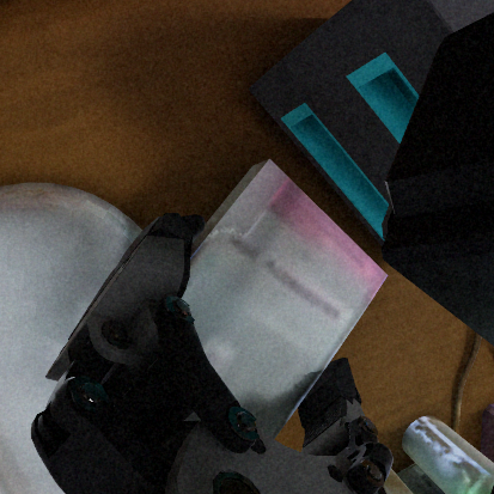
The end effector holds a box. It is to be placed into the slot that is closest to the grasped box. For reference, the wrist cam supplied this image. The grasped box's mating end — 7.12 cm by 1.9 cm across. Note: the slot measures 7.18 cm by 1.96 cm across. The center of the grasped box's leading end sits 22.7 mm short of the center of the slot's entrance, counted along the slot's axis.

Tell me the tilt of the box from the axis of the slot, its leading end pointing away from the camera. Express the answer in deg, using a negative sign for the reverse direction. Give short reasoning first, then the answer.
If it were straight, the box would be seen about 65° from end-on
It's seen about 71° from end-on
Its back end leans 71 - 65 = 6° further from the camera, so its leading end points nearer to the camera
Answer: -6
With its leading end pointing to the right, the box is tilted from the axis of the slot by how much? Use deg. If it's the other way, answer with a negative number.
-3
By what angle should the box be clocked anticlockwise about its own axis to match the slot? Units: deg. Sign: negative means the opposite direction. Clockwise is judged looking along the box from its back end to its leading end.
1
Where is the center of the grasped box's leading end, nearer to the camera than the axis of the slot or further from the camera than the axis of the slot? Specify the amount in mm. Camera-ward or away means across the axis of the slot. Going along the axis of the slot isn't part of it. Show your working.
Leading end at x=321, y=221, slot at x=353, y=184
Gap along the axis ≈ 22.7 mm
Pushed straight in, it lands at x=352, y=185
Its miss has a component of 2.3 px further from the camera
Scale that way ≈ 1.18 px/mm
Offset = 2.3 / 1.18 = 1.9 mm
Answer: Further, 1.9 mm
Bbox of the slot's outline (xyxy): [290, 114, 415, 243]
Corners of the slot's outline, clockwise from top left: x=290, y=127, x=312, y=114, x=415, y=241, x=388, y=243
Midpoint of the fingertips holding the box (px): x=238, y=312
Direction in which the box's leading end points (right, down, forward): [0.59, -0.73, 0.35]
